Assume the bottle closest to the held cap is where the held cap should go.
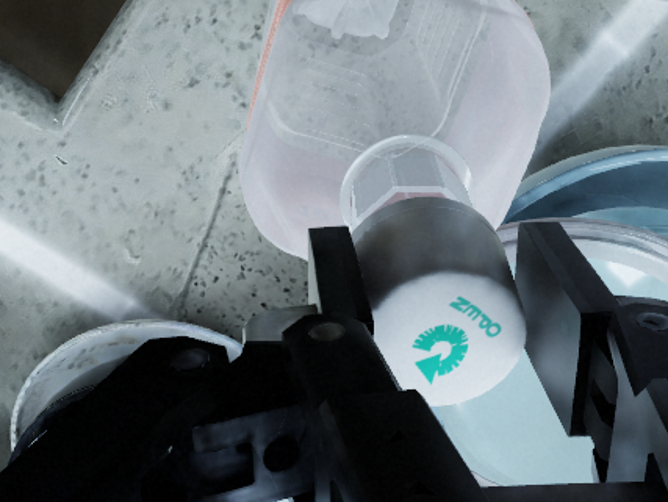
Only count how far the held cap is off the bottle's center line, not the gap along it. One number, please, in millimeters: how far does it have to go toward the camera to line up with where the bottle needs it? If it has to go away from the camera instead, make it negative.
-4.4 mm

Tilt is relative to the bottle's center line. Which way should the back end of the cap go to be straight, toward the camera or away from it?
Toward the camera, by 5°.

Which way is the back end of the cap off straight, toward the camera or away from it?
Away from the camera, by 5°.

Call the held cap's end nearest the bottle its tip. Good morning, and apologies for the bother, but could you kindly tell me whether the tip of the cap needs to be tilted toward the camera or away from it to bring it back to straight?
Away
